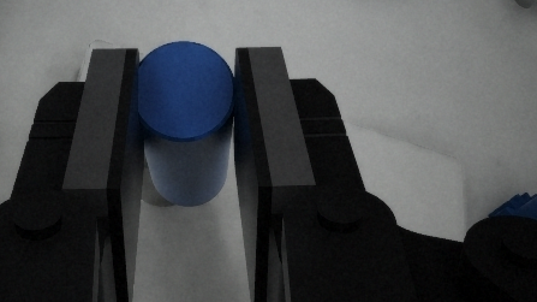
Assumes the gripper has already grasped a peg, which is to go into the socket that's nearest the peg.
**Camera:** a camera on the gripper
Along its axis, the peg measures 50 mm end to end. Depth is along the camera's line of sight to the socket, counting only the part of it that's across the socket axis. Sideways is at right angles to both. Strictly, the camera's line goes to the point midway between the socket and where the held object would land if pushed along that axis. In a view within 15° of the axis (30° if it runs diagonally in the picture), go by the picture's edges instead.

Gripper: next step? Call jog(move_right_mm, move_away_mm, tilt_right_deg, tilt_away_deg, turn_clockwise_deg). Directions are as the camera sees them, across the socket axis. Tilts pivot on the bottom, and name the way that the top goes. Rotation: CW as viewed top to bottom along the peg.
jog(-5.0, 7.2, 9, 22, 0)
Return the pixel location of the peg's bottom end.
(189, 169)
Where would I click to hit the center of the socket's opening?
(159, 172)
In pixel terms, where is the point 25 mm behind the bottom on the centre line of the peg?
(187, 136)
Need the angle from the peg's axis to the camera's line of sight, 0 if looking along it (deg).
14
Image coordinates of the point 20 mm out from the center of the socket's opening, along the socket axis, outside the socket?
(185, 130)
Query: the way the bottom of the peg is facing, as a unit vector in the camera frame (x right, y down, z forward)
[-0.03, 0.30, 0.95]
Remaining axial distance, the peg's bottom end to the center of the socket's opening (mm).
19 mm
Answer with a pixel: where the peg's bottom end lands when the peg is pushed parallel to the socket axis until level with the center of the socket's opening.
(163, 207)
